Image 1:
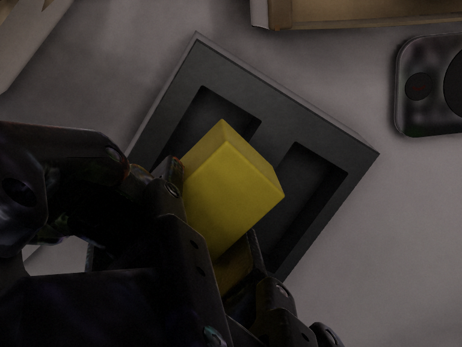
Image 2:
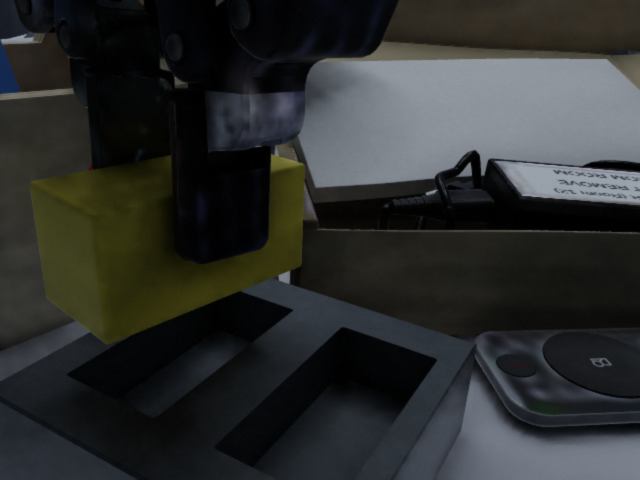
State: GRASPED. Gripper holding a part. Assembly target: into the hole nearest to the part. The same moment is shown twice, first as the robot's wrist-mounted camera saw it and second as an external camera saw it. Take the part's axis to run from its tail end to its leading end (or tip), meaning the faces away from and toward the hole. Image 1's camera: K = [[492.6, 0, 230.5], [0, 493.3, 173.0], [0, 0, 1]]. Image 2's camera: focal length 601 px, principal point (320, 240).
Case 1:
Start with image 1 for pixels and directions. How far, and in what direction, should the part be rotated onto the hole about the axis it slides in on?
13 degrees counterclockwise

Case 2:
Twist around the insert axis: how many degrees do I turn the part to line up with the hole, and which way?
13°, counterclockwise

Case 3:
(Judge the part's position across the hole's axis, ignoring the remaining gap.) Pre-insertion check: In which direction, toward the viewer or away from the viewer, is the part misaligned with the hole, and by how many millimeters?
Away from the viewer, 5.5 mm

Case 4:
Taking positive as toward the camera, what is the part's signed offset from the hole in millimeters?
-5.5 mm

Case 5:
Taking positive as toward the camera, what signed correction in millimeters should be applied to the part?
+5.5 mm

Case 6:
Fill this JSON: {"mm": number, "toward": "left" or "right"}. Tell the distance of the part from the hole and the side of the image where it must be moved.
{"mm": 0.7, "toward": "right"}

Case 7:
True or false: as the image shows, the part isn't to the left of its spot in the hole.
False

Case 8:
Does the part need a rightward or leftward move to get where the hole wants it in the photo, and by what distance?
Rightward, 0.7 mm
